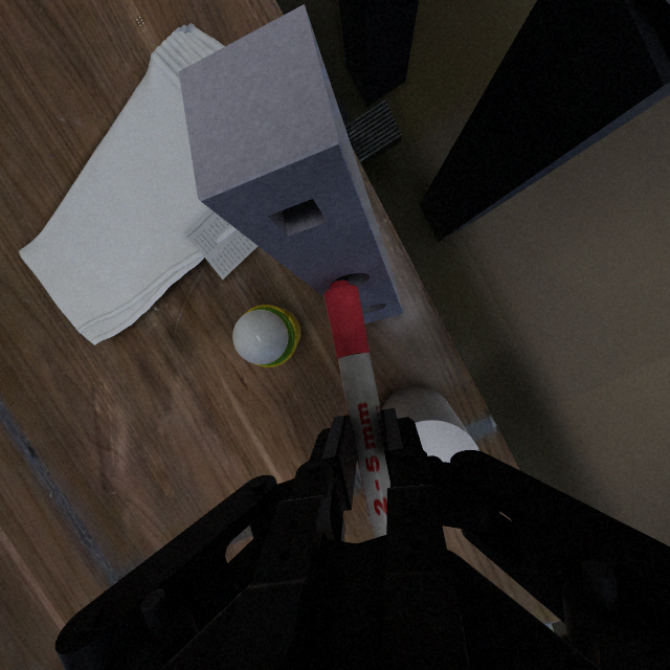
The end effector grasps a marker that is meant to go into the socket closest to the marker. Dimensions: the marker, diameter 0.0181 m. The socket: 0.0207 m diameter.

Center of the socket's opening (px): (349, 281)
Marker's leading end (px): (339, 283)
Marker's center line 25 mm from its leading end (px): (348, 330)
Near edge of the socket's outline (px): (348, 274)
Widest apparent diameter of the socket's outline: 40 px
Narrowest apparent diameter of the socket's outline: 13 px
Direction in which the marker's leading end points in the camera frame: [-0.18, -0.96, 0.20]
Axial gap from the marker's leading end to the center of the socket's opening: 0.2 mm
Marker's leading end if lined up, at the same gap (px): (350, 281)
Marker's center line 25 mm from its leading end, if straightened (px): (349, 329)
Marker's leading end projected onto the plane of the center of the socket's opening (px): (339, 283)

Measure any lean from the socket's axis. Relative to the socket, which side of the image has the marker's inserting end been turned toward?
Right

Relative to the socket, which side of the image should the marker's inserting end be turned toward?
Left
